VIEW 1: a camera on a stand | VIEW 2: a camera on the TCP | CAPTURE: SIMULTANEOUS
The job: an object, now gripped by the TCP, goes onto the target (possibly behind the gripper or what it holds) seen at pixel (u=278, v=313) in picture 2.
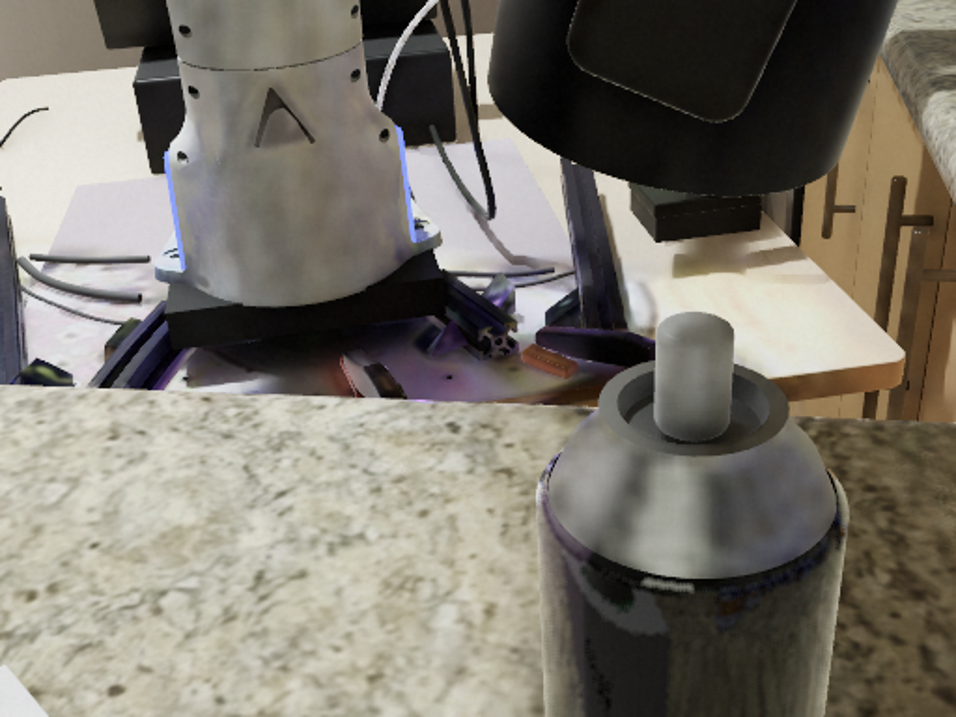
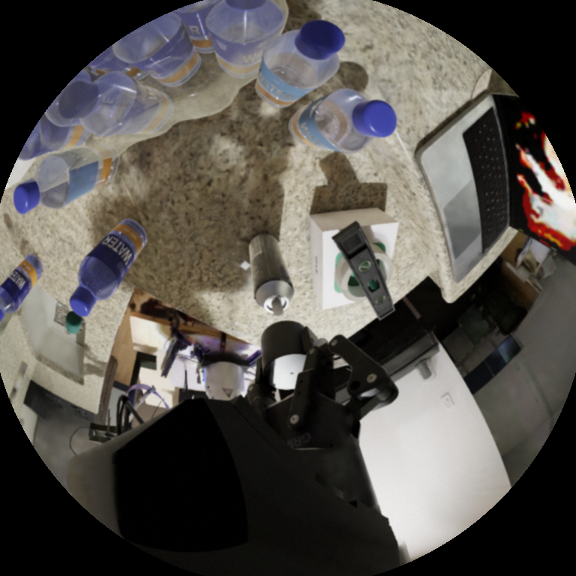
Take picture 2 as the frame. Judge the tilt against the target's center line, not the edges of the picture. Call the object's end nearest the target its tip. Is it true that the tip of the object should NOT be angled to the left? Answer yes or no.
no
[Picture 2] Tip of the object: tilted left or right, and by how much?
Right by 2°
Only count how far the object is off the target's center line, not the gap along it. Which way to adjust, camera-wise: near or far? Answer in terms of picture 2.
Near.
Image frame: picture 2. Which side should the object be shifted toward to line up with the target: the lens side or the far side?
the lens side
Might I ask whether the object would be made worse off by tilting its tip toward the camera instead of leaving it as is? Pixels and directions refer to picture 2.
No
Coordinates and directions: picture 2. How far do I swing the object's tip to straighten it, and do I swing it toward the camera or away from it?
14°, toward the camera
